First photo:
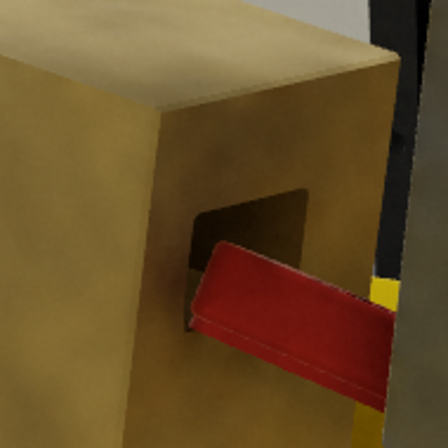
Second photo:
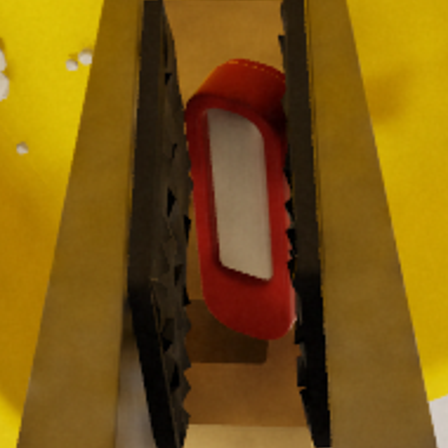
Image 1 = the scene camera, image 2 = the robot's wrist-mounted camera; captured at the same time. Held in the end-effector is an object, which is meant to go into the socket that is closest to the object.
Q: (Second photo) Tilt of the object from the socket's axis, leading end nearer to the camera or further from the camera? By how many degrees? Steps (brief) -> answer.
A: Leading end at [260, 317]
30 mm back along its center line: [246, 137]
If it were straight, that would be at [247, 148]
The difference has a component of 10.8 px further from the camera
At about 6.24 px/mm, that's 10.8 / 6.24 = 1.7 mm
Its rear end leans asin(1.7 / 30) = 3° that way, so its leading end points nearer to the camera
Final answer: Nearer, 3°
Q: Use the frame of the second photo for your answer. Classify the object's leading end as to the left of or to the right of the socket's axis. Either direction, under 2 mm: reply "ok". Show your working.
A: Leading end at [260, 317], socket at [210, 331]
Gap along the axis ≈ 2.4 mm
Pushed straight in, it lands at [260, 329]
Its miss has a component of 50.7 px to the right
Scale that way ≈ 7.88 px/mm
Offset = 50.7 / 7.88 = 6.4 mm
Final answer: Right
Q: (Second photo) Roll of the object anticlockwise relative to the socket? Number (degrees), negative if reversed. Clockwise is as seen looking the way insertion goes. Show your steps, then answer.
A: Across its leading end, its midline runs from [227, 306] to [293, 328]
Matched to the socket, that would run from [223, 316] to [296, 318]
So it's rolled about 22° clockwise
Final answer: -22
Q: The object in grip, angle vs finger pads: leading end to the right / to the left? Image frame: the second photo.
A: Left
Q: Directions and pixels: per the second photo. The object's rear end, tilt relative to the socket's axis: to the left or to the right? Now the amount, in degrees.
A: 0°
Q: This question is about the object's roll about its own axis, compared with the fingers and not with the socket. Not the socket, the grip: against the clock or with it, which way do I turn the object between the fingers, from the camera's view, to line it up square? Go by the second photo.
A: against
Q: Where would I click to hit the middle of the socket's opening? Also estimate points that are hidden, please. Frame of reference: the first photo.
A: [245, 259]
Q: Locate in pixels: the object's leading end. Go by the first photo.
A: [217, 286]
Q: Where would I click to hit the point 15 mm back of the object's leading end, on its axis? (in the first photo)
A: [362, 349]
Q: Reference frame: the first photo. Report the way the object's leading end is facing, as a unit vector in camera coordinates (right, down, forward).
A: [-0.81, -0.35, 0.48]
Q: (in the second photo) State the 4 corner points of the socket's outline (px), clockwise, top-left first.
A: [155, 298], [271, 301], [266, 364], [146, 361]
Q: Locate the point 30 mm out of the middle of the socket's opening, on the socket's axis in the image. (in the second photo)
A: [192, 165]
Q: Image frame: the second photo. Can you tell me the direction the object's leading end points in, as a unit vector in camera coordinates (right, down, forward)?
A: [0.03, 0.70, 0.71]
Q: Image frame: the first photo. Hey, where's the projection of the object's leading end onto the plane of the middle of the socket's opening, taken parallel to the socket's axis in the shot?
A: [194, 278]
